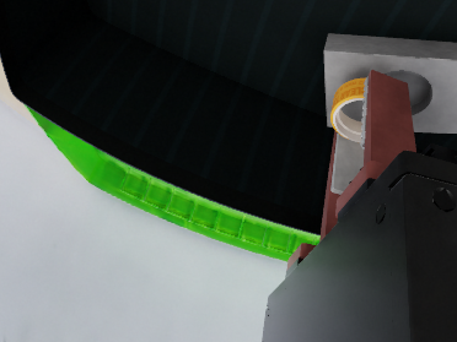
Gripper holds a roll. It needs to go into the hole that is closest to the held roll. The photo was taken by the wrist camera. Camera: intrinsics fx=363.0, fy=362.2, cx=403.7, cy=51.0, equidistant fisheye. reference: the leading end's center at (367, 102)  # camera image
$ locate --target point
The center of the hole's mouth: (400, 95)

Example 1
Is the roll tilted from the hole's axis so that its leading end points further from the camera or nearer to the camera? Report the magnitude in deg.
0 degrees

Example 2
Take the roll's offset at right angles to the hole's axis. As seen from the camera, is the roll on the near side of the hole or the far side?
near

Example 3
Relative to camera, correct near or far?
Far
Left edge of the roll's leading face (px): (333, 101)
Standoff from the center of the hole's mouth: 16.0 mm
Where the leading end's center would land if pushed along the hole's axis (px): (368, 82)
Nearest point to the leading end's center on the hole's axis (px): (401, 115)
